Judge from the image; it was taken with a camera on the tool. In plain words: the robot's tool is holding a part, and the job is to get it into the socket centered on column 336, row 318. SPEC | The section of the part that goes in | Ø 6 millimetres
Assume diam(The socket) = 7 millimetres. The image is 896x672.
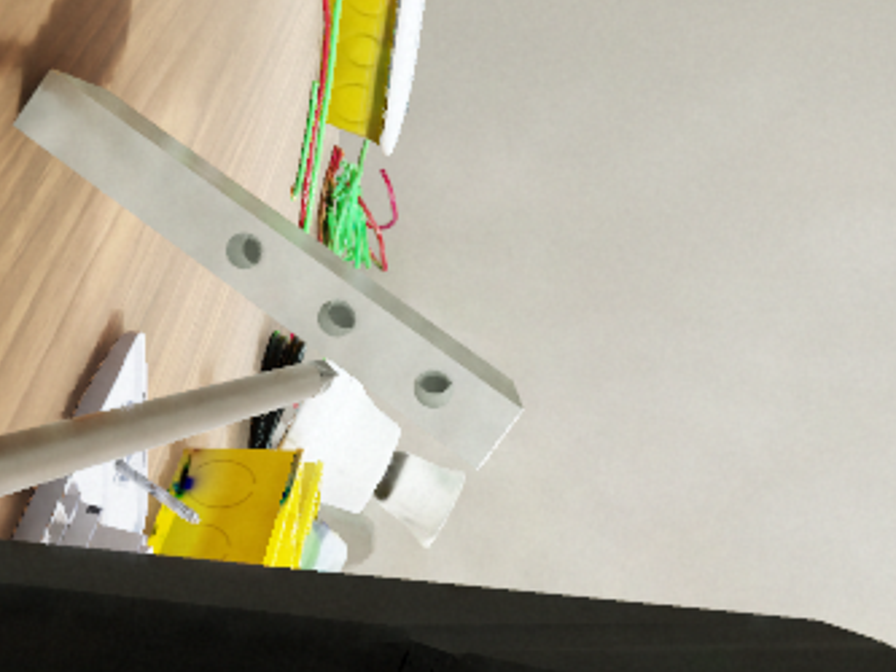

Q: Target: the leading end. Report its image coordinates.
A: (334, 373)

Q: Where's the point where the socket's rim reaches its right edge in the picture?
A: (355, 318)

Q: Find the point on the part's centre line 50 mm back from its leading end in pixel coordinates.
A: (218, 404)

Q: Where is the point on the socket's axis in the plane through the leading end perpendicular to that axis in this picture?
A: (331, 322)

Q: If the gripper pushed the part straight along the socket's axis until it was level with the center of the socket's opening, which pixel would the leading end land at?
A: (339, 366)

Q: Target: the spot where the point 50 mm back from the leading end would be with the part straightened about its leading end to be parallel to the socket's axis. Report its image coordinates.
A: (300, 416)

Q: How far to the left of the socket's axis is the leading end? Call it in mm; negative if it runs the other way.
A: -0.5

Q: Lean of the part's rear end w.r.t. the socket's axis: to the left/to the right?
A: Left

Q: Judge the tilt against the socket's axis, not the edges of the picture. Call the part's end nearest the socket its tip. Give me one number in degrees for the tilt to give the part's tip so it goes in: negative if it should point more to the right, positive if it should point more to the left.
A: +13°

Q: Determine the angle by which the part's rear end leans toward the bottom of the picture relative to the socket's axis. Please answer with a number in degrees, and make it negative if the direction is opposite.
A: -1

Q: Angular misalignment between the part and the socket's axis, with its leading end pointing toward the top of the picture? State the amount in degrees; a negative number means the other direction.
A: -1

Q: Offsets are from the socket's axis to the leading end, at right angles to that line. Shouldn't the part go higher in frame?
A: Yes

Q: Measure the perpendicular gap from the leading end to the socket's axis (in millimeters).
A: 8.8 mm
